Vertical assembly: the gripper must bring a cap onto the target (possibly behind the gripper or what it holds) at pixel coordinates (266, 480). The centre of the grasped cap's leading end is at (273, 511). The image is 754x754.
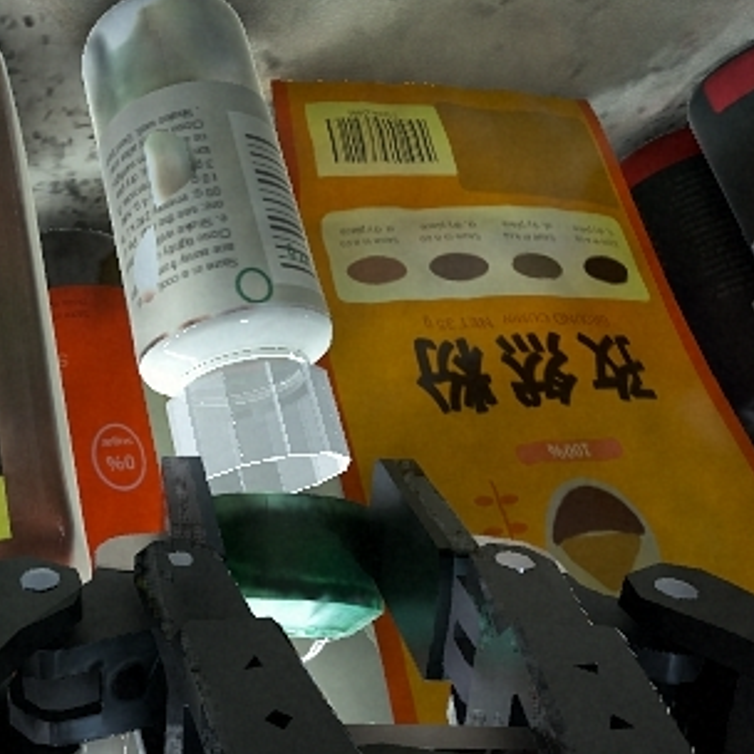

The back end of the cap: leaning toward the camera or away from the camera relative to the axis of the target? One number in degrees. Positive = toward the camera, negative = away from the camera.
-1
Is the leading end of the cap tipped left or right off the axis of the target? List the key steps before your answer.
Leading end at (273, 511)
20 mm back along its center line: (274, 615)
If it were straight, that would be at (298, 613)
The difference has a component of 23.6 px left
At about 5.29 px/mm, that's 23.6 / 5.29 = 4.5 mm
Its back end leans asin(4.5 / 20) = 13° that way, so its leading end points right
Answer: right
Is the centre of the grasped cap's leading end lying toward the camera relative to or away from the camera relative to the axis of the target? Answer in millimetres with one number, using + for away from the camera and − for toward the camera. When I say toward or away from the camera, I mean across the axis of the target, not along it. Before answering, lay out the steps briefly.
Leading end at (273, 511), target at (266, 480)
Gap along the axis ≈ 5.6 mm
Pushed straight on, it lands at (267, 483)
Its miss has a component of 3.1 px away from the camera
Scale that way ≈ 1.16 px/mm
Offset = 3.1 / 1.16 = 2.7 mm
Answer: 2.7
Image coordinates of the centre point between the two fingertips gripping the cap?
(283, 506)
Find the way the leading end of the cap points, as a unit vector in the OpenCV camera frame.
[0.04, -0.94, 0.33]
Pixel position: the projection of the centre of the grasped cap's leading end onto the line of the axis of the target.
(272, 508)
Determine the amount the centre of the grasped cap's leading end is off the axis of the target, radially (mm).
2.7 mm
